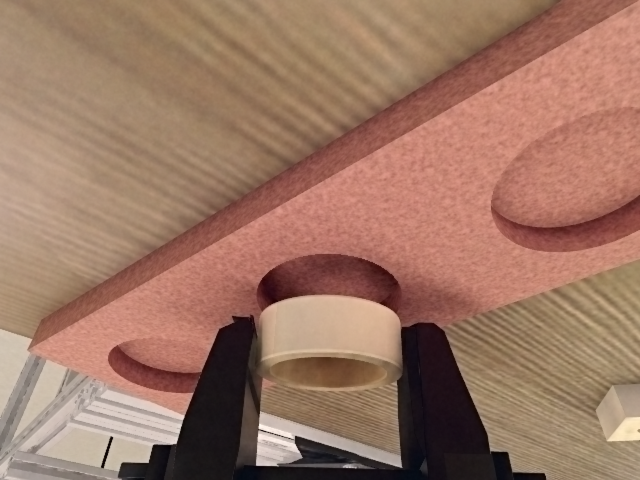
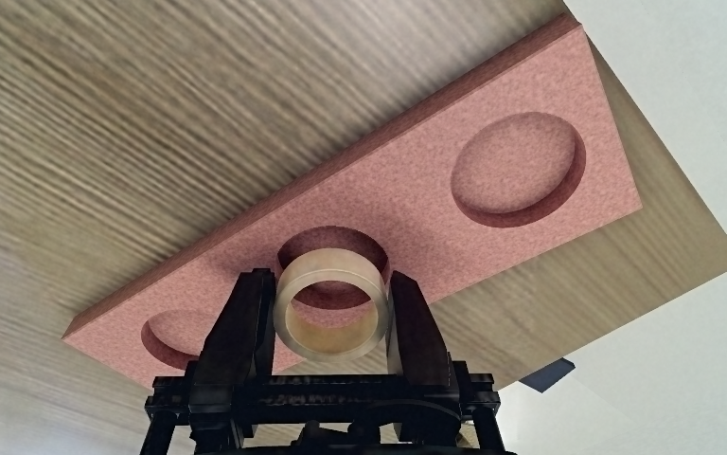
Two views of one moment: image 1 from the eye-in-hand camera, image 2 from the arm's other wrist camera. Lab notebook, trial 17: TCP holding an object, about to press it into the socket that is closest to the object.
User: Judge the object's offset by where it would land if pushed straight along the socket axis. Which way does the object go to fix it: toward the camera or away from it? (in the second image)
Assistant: Toward the camera, 2.8 mm.
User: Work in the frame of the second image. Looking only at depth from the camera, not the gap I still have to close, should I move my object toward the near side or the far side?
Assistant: Toward the near side.
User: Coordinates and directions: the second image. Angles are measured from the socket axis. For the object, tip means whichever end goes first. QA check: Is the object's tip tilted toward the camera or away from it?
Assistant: The tip is tilted 11° away from the camera.
